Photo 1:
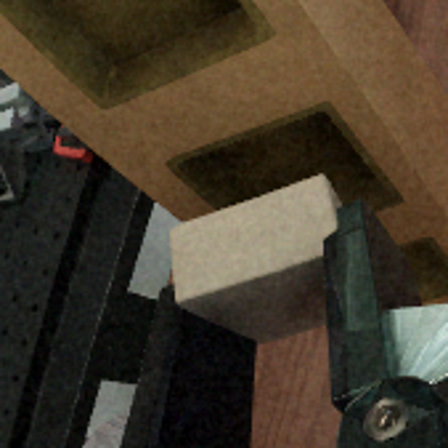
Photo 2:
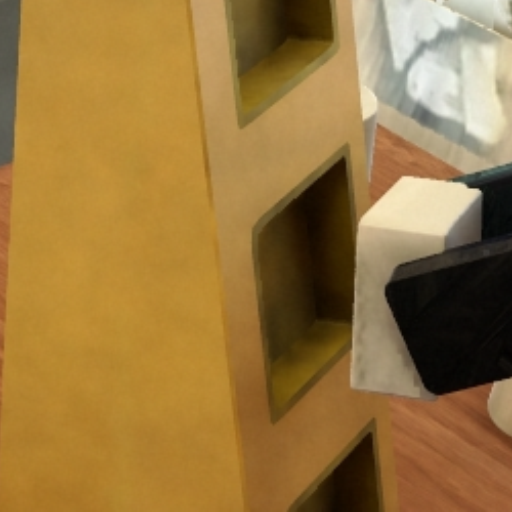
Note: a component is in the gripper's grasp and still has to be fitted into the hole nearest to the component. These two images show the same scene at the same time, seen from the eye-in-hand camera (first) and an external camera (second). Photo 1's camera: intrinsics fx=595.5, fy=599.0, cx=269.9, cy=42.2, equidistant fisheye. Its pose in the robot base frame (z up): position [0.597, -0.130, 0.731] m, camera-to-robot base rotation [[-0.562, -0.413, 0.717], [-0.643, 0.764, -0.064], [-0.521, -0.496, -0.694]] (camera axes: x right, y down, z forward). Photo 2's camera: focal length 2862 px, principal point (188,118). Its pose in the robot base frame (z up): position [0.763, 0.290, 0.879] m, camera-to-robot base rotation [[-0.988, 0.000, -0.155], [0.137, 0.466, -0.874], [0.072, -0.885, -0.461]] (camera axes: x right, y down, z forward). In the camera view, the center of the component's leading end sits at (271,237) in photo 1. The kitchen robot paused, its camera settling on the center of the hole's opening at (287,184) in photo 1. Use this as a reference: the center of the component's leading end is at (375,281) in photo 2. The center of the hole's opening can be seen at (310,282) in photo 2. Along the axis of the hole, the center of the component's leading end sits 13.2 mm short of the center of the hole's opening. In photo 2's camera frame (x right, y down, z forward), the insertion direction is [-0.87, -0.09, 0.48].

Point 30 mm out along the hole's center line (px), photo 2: (473,302)
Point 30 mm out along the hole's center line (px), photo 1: (283,324)
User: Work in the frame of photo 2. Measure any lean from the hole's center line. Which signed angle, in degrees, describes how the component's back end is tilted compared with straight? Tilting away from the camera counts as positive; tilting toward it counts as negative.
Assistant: +12°
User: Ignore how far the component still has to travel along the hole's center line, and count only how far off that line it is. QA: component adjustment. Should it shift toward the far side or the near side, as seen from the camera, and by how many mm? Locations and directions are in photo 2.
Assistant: Far side, 3 mm
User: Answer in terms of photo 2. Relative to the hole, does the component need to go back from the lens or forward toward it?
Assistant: Back from the lens, 3 mm.
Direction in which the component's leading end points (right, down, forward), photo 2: [-0.95, -0.10, 0.30]
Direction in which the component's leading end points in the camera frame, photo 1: [-0.16, -0.64, 0.75]
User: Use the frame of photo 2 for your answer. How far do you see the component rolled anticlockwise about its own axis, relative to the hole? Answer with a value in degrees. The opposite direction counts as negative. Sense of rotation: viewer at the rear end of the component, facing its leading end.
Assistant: -10
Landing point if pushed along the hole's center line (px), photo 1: (274,180)
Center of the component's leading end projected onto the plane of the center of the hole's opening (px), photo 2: (305,272)
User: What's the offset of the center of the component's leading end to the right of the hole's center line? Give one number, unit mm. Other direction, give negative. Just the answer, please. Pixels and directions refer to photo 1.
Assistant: -3
